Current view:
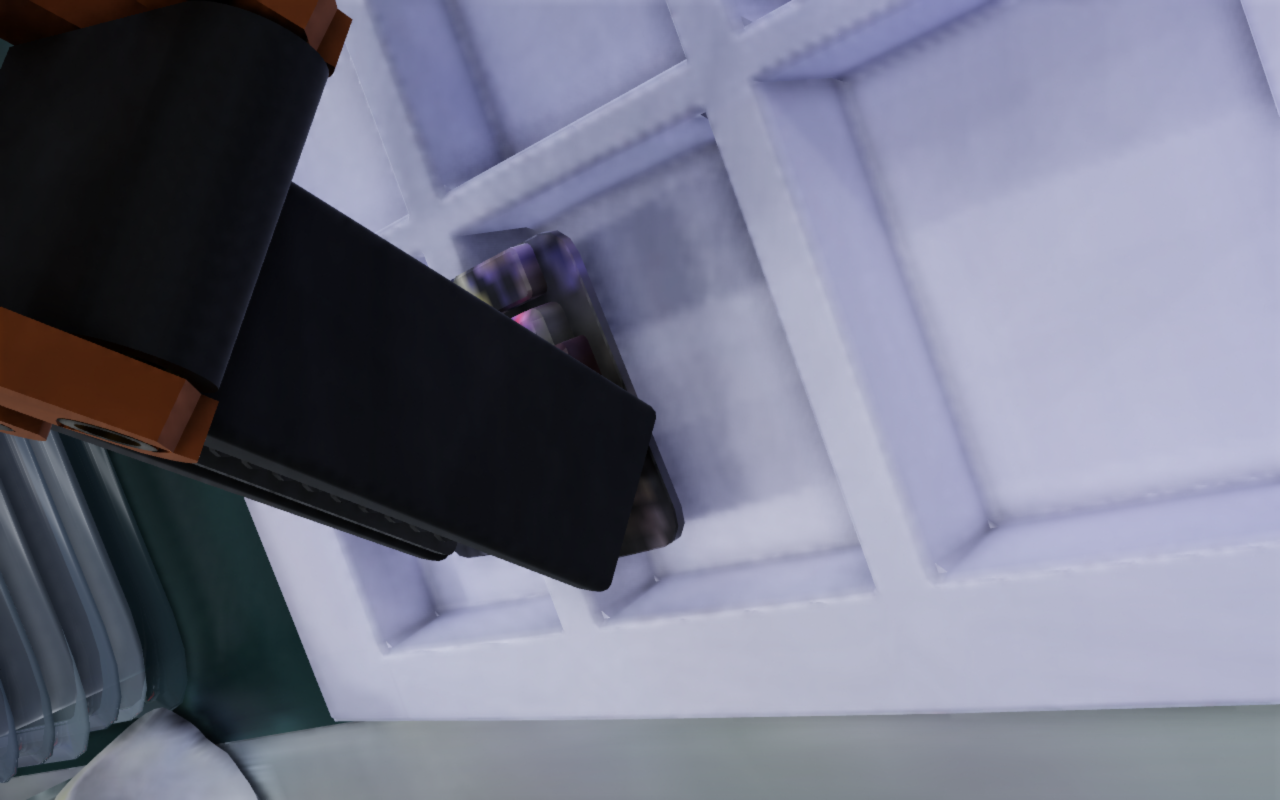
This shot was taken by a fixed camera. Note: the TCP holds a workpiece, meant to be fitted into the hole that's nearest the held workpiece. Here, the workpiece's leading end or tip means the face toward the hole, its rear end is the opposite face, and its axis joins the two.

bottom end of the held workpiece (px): (560, 406)
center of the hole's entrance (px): (642, 396)
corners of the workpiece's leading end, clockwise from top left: (439, 287), (566, 220), (694, 537), (555, 570)
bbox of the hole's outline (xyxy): [449, 104, 876, 627]
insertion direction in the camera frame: [0.66, -0.28, 0.69]
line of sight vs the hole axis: 46 deg
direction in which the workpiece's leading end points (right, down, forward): [0.65, -0.29, 0.70]
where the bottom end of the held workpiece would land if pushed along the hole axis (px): (583, 397)
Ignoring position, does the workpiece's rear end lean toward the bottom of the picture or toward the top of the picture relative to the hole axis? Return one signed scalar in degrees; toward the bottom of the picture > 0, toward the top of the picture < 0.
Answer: +1
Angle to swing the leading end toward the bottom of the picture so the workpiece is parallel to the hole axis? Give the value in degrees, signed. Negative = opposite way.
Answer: +1
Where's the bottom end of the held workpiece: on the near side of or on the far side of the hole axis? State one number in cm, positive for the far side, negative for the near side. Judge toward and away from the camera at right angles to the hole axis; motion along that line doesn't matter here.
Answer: +1.0
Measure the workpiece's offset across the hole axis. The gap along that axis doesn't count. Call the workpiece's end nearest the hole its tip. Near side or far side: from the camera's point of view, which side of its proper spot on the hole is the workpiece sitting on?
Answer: Far side
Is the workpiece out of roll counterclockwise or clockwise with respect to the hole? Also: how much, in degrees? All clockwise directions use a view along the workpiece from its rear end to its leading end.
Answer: 2 deg counterclockwise
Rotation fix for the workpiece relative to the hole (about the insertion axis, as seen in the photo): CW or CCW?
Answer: CW
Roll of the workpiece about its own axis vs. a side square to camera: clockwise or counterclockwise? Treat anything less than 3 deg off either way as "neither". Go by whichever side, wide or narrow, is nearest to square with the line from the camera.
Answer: neither
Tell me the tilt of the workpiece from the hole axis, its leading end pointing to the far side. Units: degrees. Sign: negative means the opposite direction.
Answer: +1
